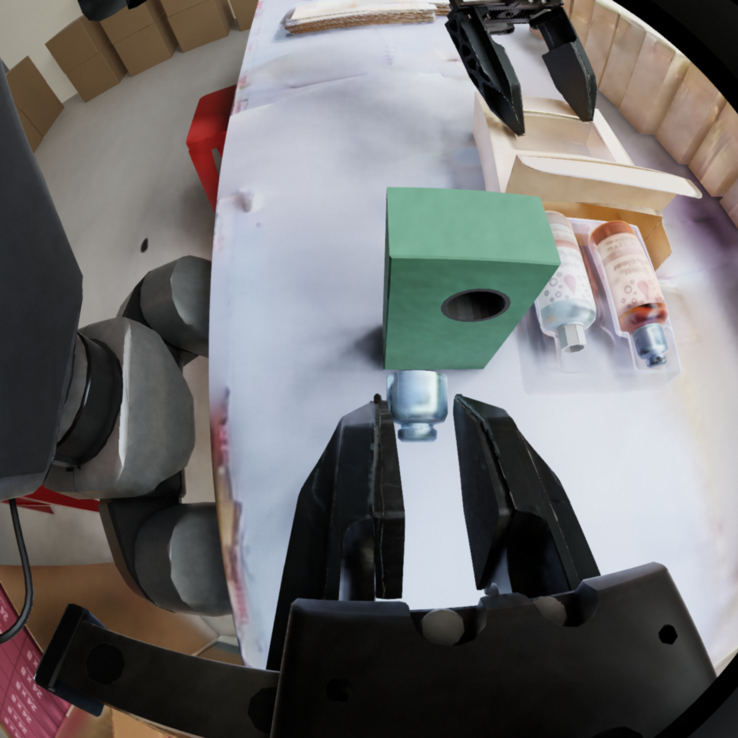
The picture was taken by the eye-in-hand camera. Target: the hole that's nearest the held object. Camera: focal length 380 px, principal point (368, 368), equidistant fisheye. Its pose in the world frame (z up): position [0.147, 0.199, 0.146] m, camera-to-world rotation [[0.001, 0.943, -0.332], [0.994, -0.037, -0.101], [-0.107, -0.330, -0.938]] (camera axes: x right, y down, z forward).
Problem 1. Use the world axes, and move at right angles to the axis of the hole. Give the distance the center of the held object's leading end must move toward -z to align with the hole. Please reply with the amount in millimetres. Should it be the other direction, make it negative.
1.2
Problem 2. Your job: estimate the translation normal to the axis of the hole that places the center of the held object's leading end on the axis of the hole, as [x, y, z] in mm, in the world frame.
[0.0, 19.8, -1.2]
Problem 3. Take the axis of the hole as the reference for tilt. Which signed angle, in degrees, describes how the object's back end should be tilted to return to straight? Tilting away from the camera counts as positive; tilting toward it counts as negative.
-3.8°
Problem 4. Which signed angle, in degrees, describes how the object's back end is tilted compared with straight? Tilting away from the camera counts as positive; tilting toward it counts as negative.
+3.8°
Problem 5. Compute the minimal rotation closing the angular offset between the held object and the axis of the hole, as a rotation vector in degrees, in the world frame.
[0, -4, 1]
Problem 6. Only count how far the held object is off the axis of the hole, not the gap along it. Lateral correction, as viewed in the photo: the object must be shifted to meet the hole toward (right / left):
Right
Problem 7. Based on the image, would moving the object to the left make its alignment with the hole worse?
Yes
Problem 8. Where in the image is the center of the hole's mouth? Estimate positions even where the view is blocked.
(475, 306)
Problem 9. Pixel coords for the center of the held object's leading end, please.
(416, 377)
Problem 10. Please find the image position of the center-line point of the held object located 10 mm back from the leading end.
(417, 412)
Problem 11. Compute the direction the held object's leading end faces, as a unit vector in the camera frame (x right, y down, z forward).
[0.01, -0.96, 0.27]
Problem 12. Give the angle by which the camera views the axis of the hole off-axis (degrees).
62.2
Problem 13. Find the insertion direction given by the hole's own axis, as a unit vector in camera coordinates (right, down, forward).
[0.00, -0.94, 0.33]
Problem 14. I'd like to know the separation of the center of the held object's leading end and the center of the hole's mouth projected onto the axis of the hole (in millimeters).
22.8
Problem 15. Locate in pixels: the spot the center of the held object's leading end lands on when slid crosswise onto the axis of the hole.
(484, 376)
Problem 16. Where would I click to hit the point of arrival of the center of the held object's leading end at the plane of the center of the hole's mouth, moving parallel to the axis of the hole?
(413, 306)
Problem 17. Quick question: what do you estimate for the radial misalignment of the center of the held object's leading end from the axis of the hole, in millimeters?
19.8
